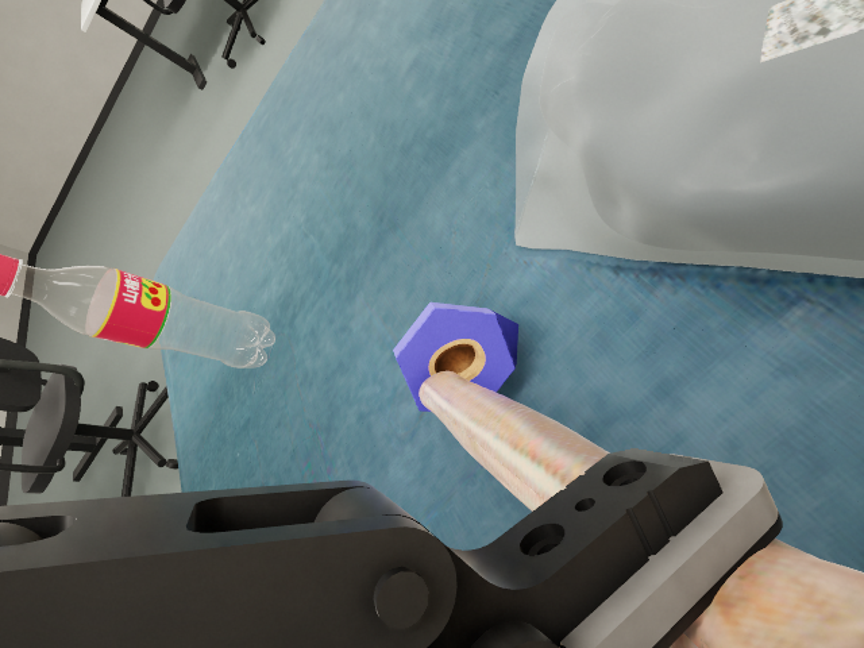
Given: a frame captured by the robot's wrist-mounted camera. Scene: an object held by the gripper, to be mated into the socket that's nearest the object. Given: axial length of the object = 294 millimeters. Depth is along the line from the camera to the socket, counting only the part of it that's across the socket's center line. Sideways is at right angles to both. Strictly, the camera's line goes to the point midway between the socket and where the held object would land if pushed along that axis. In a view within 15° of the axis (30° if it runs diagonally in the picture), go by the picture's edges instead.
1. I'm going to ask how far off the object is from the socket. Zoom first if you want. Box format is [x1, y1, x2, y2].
[330, 320, 560, 550]
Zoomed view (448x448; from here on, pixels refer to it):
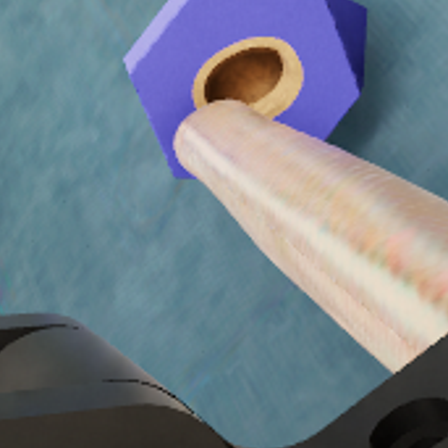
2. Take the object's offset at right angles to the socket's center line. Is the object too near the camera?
No
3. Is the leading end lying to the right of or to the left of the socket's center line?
left
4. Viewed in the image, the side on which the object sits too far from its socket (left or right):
Left
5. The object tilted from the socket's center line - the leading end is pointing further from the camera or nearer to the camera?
further
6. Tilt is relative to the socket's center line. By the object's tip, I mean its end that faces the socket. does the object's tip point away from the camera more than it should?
yes
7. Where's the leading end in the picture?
[216, 137]
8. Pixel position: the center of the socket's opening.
[248, 84]
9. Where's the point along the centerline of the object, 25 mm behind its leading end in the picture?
[231, 148]
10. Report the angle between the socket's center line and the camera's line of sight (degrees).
22
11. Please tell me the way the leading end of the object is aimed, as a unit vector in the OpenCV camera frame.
[-0.16, 0.00, 0.99]
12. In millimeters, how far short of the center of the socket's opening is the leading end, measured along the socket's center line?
4.1 mm
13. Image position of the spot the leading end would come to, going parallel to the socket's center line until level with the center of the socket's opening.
[214, 132]
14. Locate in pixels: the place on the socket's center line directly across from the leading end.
[251, 88]
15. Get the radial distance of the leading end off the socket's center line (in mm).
18.6
